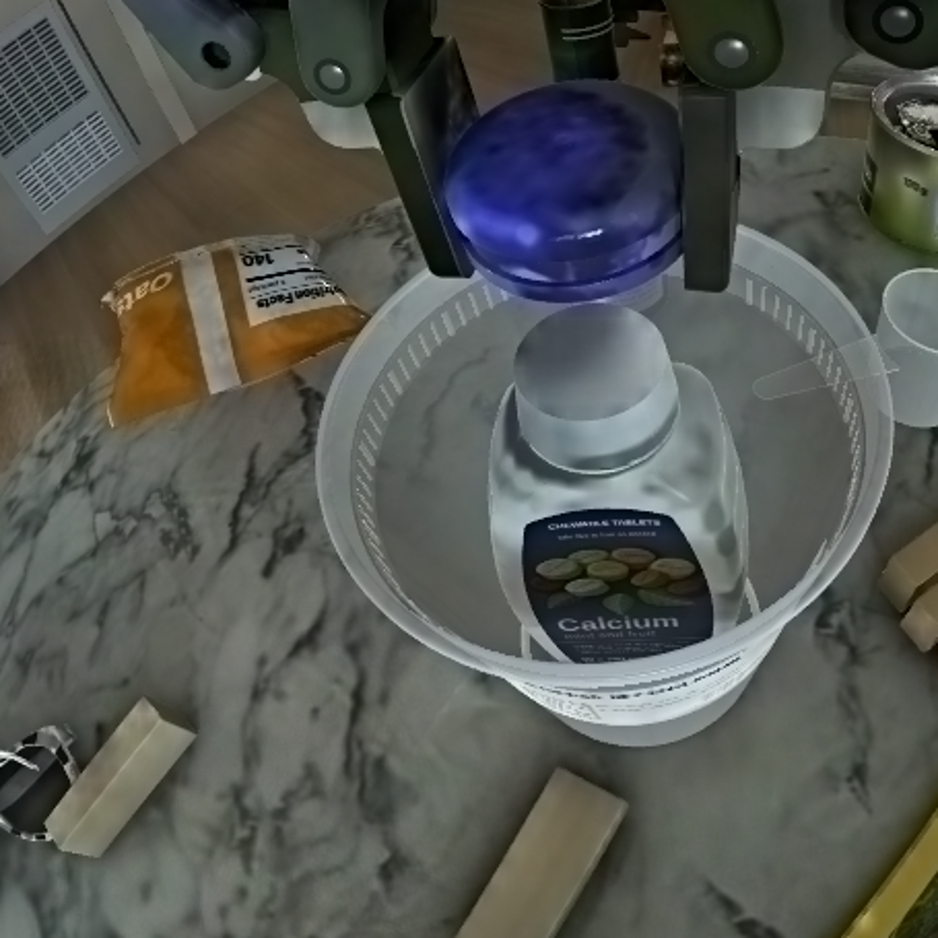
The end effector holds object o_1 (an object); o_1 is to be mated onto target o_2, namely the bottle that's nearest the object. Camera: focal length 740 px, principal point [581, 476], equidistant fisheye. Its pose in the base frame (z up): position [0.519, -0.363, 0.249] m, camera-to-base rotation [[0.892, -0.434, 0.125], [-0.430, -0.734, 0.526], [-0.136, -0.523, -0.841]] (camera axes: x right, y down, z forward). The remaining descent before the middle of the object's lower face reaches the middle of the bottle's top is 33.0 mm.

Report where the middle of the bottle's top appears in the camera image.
[588, 357]

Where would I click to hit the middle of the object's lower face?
[580, 212]

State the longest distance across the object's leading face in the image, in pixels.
240

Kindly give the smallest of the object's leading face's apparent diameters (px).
161

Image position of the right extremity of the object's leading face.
[698, 190]

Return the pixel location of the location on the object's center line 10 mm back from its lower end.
[570, 167]

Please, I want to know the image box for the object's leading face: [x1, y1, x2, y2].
[465, 138, 701, 303]

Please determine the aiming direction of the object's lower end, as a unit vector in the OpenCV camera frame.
[0.16, 0.44, 0.89]

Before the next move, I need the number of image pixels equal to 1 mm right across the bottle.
5.1

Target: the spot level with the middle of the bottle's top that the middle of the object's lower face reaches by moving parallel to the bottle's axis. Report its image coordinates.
[603, 342]

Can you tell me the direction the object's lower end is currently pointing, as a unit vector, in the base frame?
[0.06, 0.08, -1.00]

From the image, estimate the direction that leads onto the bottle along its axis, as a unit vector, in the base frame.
[0.00, 0.00, -1.00]

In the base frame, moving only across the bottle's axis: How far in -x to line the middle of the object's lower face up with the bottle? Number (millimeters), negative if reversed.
4

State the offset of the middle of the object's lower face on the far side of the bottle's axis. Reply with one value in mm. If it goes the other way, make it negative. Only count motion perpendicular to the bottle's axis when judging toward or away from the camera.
3

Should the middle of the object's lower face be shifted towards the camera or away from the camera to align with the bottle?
towards

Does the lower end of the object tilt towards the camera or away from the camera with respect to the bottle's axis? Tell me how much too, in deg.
5° away

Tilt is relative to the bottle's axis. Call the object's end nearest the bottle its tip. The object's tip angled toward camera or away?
away

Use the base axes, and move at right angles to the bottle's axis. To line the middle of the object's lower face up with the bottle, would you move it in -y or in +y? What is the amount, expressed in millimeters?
2 mm -y

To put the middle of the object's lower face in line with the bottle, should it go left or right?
left

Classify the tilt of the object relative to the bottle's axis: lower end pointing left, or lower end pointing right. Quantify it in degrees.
2° right

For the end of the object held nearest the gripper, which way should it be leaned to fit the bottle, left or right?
right
